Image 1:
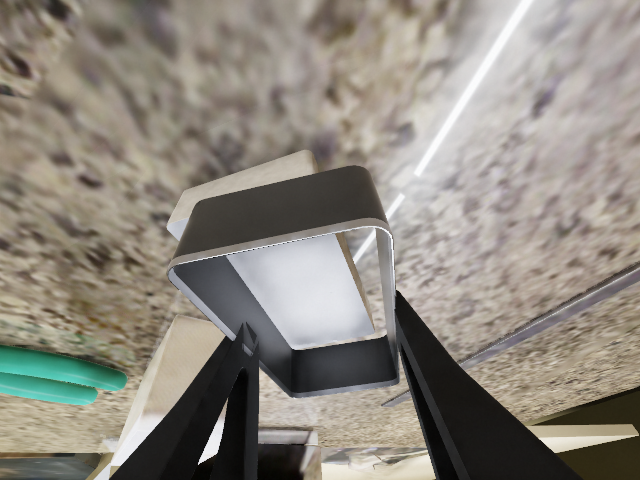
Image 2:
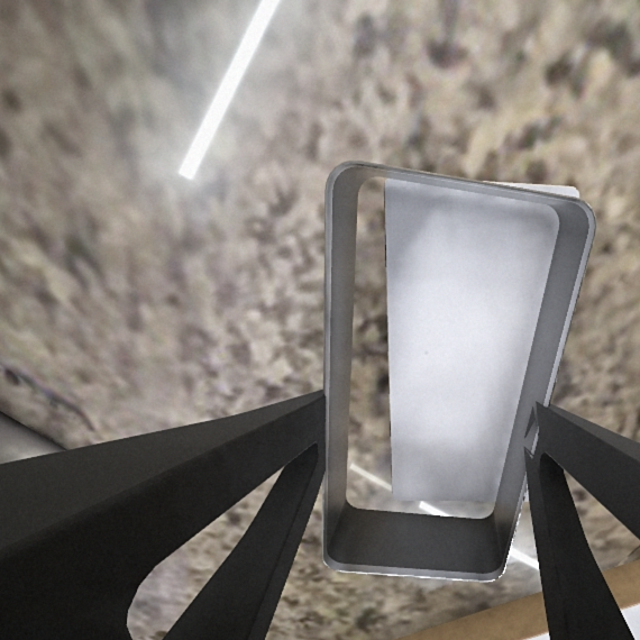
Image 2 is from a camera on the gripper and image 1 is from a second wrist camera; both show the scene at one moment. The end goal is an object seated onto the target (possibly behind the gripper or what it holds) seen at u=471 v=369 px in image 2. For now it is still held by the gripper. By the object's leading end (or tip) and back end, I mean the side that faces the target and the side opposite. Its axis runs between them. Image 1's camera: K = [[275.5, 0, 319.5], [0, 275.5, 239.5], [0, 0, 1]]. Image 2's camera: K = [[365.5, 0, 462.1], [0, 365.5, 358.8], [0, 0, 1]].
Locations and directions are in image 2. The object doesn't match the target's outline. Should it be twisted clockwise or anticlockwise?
anticlockwise
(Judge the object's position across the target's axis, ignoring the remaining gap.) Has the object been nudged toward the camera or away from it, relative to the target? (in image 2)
Away from it
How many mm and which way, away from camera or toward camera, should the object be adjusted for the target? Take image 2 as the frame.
1.8 mm toward the camera.
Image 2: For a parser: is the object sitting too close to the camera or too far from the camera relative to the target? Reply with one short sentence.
It is too far from the camera.
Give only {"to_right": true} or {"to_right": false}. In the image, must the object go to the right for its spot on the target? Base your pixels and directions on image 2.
{"to_right": true}
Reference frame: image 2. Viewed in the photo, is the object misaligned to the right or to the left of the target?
Left
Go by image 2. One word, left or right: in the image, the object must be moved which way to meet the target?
right
